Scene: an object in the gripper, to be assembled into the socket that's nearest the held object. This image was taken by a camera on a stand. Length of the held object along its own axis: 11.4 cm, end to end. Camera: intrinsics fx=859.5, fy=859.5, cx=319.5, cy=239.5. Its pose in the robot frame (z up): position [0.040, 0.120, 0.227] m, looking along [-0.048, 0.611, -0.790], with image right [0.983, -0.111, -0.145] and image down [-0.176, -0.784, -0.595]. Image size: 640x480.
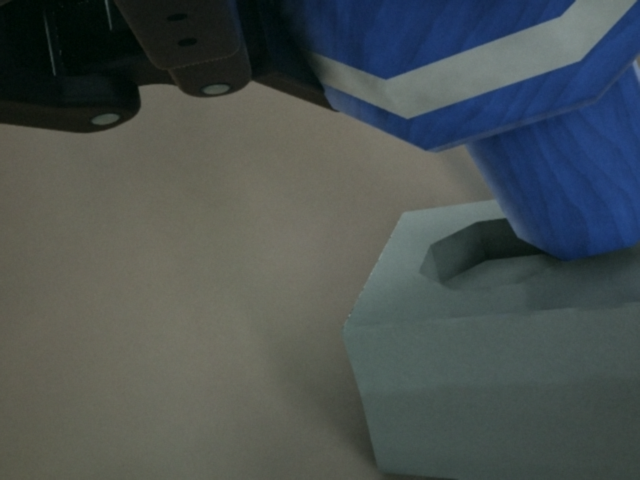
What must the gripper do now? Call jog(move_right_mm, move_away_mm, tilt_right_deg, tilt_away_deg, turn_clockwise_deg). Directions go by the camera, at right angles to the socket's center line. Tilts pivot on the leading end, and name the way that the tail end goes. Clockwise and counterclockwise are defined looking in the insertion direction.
jog(-22.9, 2.2, 11, 23, 0)
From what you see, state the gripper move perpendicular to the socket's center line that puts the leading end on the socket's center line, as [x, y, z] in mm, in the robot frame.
[-22.0, 4.3, -5.0]
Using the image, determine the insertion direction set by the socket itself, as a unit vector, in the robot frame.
[0.10, -0.50, -0.86]
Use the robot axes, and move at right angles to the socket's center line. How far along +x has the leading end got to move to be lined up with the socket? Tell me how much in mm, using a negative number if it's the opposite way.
-22.0
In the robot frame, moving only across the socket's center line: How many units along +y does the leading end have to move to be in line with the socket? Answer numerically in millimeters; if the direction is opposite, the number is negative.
4.3
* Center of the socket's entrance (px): (496, 250)
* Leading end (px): (591, 194)
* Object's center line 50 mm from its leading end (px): (511, 21)
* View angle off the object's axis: 44 degrees
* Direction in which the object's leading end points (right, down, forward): [0.49, 0.60, 0.63]
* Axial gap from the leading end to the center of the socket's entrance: 9.9 mm
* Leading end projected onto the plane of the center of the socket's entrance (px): (599, 234)
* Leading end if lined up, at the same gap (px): (487, 211)
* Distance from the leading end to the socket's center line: 23.0 mm
